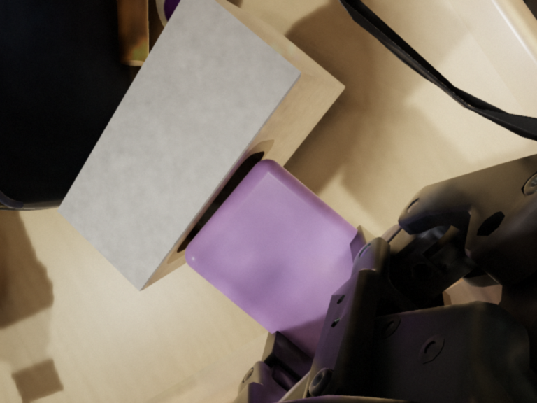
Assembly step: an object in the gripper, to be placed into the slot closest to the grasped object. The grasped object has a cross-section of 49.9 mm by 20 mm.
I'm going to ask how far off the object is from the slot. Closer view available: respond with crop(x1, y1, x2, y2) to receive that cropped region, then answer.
crop(130, 60, 380, 310)
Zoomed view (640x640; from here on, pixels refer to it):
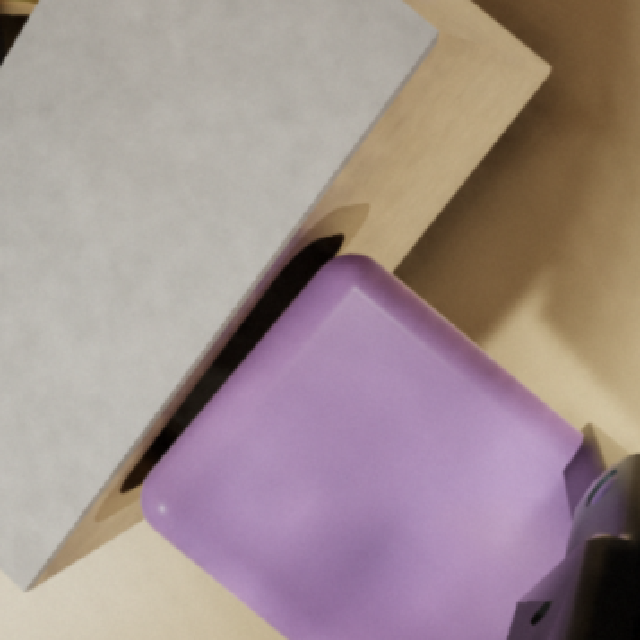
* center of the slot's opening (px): [231, 366]
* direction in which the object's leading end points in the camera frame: [-0.77, -0.64, -0.04]
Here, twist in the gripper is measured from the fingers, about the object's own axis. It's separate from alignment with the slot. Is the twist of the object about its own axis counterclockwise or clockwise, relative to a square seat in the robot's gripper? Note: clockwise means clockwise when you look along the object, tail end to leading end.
clockwise
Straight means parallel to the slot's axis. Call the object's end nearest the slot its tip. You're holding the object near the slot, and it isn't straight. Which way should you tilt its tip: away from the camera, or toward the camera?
away
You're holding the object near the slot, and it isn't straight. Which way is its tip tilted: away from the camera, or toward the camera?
toward
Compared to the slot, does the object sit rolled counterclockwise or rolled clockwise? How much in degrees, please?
clockwise, 22°
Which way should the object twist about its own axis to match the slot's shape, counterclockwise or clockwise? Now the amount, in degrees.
counterclockwise, 22°
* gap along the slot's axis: 3 mm
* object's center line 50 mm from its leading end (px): [497, 585]
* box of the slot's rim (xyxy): [106, 230, 355, 503]
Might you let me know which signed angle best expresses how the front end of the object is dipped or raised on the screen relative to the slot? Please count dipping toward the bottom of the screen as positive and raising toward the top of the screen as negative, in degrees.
+3°
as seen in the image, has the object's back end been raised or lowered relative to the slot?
it's been raised.
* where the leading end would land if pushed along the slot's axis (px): [223, 356]
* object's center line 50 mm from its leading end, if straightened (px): [495, 603]
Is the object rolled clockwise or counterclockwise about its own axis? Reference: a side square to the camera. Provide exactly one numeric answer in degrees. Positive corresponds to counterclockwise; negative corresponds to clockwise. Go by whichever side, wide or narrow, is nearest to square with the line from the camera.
2
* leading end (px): [237, 369]
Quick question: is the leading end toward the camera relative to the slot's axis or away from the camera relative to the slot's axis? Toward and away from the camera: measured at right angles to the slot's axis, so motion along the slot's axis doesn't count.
toward
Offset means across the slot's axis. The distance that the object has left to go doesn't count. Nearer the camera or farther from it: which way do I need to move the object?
Farther from it.
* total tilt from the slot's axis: 10°
